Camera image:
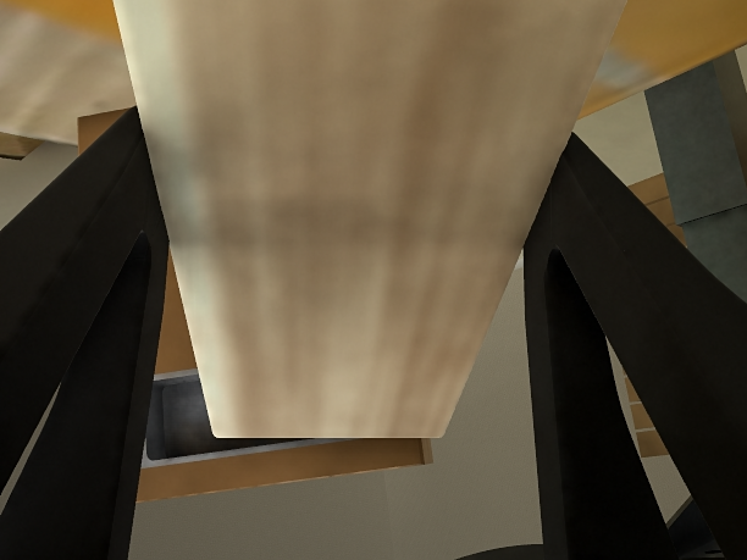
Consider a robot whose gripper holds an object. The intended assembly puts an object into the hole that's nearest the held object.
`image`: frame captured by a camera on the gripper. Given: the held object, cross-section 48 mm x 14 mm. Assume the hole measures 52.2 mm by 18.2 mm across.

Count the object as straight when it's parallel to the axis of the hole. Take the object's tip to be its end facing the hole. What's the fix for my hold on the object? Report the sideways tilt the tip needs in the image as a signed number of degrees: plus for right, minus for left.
13°

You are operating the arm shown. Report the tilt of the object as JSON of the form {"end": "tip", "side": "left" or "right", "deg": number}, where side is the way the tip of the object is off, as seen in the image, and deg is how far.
{"end": "tip", "side": "left", "deg": 13}

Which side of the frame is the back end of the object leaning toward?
Right

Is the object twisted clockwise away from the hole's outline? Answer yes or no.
Yes

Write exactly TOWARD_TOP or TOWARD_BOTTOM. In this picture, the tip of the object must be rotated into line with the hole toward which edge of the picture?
TOWARD_TOP

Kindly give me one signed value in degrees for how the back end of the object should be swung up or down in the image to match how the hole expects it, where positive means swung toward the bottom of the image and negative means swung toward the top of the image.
+21°

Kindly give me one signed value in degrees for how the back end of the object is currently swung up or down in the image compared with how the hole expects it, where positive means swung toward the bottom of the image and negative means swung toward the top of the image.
-21°

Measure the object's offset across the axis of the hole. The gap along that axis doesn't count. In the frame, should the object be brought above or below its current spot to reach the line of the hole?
Above

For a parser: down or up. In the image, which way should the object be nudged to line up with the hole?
up

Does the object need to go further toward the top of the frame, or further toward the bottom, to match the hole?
Further toward the top

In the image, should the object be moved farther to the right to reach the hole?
No

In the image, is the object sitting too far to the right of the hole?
Yes

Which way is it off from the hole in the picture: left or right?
Right
